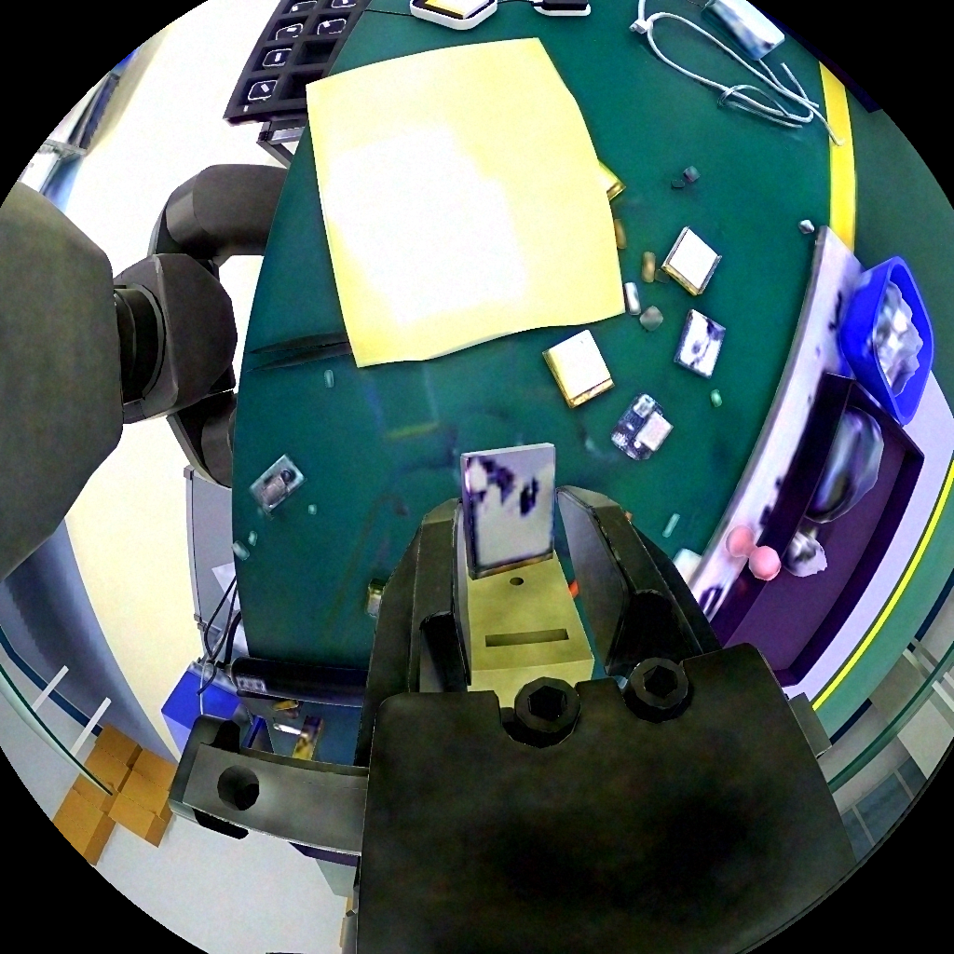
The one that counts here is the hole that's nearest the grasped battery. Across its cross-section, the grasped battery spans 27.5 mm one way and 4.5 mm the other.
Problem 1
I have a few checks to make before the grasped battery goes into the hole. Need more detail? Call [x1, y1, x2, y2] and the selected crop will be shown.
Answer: [370, 380, 670, 680]
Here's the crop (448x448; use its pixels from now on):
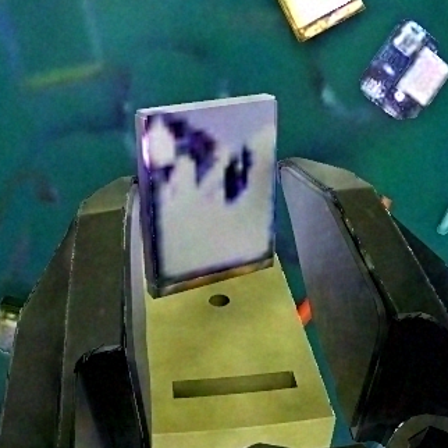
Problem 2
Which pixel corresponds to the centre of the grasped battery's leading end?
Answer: [212, 279]
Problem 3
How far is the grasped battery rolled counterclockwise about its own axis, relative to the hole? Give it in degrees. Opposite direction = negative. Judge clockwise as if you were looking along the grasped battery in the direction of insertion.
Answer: +22.6
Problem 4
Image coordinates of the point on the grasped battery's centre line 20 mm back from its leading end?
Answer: [211, 186]
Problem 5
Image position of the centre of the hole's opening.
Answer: [234, 385]
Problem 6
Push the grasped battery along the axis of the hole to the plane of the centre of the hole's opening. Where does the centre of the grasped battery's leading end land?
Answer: [213, 386]
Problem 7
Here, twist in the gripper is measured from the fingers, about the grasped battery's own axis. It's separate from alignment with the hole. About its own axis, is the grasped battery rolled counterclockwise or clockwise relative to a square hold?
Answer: counterclockwise
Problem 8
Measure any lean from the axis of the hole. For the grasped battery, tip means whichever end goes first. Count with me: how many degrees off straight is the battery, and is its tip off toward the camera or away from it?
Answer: 6.1 degrees, toward the camera.
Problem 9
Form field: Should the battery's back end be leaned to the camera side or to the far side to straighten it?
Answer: The back end should be leaned 6.1° to the camera side.
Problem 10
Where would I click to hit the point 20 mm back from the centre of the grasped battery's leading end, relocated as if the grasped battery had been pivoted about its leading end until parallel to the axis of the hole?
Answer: [210, 190]
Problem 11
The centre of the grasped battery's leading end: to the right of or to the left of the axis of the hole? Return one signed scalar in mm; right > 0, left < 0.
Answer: -4.9
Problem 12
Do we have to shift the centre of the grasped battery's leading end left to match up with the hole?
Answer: no
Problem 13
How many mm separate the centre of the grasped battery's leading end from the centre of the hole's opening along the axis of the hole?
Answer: 31.2 mm
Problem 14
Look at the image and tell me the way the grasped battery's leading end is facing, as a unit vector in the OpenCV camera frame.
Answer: [0.05, 0.97, 0.25]
